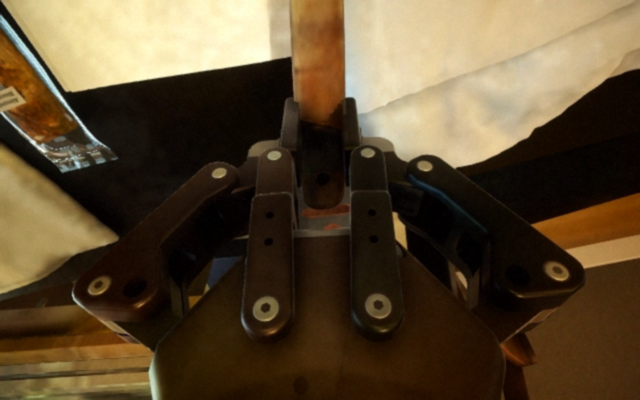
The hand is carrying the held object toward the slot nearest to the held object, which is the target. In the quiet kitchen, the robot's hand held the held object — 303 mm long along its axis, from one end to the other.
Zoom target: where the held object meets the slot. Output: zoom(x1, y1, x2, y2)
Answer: zoom(240, 70, 410, 240)
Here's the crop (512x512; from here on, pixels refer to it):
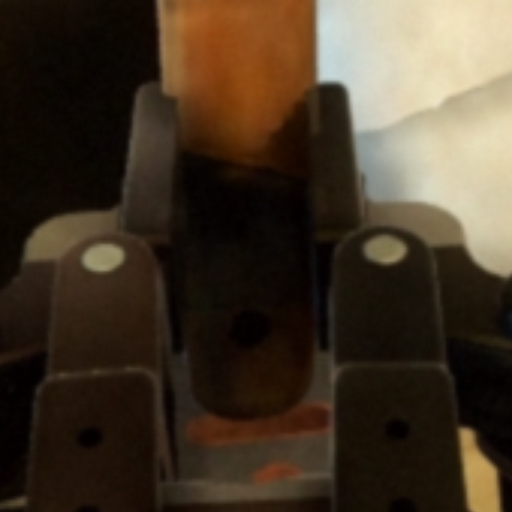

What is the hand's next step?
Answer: Shift the held object 2.6 mm to the right and 2.2 mm toward the viewer. Then push it straight in.

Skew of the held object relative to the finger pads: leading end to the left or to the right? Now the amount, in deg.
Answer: 1° left
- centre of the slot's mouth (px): [266, 422]
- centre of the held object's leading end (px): [252, 409]
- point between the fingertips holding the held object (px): [244, 144]
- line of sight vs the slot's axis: 49°
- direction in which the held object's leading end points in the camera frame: [0.04, 0.78, 0.62]
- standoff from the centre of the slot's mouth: 1.4 mm
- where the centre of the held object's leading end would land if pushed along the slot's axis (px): [252, 414]
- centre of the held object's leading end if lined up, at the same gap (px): [266, 416]
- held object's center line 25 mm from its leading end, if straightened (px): [247, 297]
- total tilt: 1°
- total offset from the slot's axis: 3.4 mm
